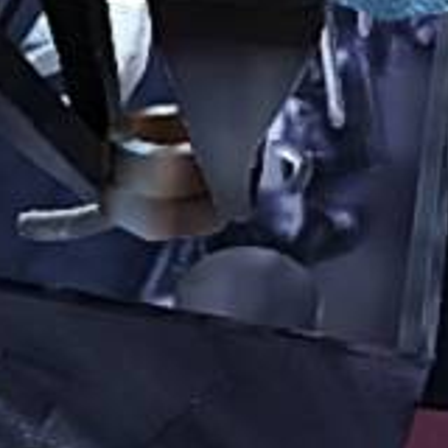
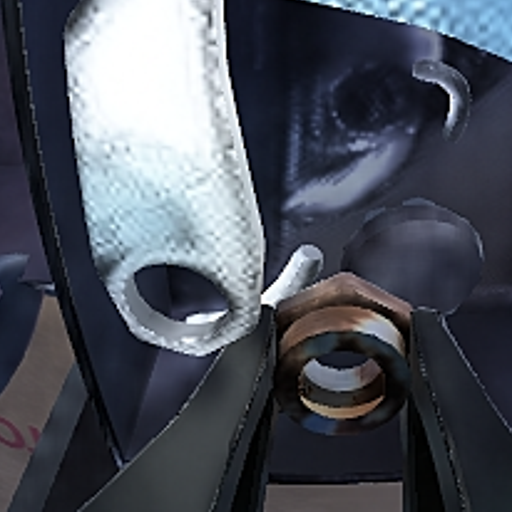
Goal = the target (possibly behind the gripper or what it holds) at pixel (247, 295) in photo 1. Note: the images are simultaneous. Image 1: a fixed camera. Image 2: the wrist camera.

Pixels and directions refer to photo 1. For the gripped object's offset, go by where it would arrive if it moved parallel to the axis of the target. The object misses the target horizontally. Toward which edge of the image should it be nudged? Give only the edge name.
right
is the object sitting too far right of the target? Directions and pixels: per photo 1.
no
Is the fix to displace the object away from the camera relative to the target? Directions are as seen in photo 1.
No
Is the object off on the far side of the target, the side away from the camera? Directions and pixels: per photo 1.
Yes
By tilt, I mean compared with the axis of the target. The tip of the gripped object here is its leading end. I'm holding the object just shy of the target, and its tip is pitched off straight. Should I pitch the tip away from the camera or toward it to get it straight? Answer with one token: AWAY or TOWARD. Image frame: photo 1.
AWAY
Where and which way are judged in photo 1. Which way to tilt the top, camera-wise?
Toward the camera.
